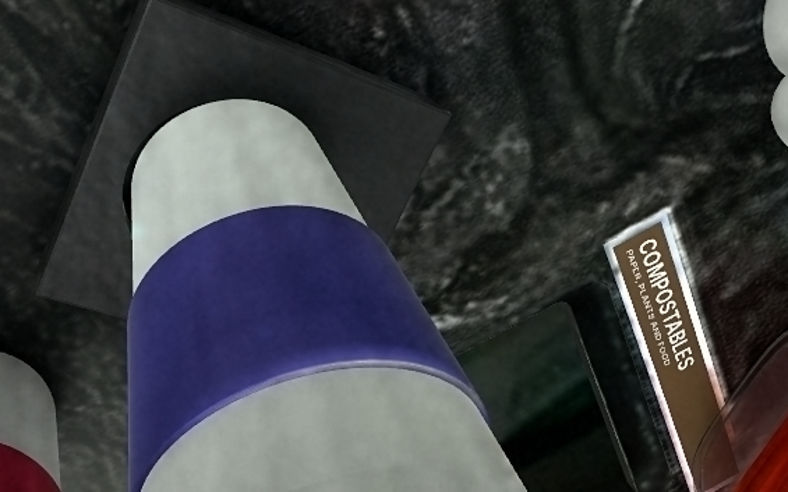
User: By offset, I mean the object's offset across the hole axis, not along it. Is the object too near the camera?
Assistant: Yes
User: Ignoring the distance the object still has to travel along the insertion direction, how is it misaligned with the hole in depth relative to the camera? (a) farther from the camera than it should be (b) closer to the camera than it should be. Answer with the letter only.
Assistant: b
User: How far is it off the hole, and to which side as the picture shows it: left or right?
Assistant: 4.8 mm to the right
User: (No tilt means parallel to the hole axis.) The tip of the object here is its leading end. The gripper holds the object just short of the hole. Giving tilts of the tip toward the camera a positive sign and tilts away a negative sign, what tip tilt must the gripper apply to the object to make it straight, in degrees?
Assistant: -16°
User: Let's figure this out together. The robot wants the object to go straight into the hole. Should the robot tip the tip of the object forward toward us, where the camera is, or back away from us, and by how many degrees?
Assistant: Back away from us, 16 degrees.
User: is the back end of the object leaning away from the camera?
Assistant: yes
